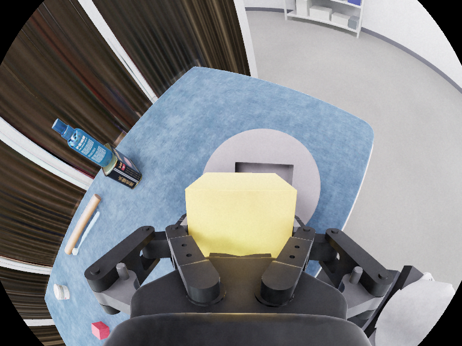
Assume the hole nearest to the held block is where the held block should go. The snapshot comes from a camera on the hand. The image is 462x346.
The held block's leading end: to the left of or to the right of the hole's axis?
left
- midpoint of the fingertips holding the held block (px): [240, 219]
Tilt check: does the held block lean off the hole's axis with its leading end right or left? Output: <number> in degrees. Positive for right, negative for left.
0
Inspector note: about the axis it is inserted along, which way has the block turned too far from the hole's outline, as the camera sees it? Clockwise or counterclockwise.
counterclockwise
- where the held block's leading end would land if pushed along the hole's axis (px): [240, 197]
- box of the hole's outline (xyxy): [232, 161, 293, 219]
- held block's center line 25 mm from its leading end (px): [240, 215]
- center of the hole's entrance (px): [263, 192]
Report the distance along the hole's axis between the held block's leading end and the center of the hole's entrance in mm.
Unclear at this size: probably 21 to 43 mm. A closer look would settle it.
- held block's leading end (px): [240, 206]
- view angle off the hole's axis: 16°
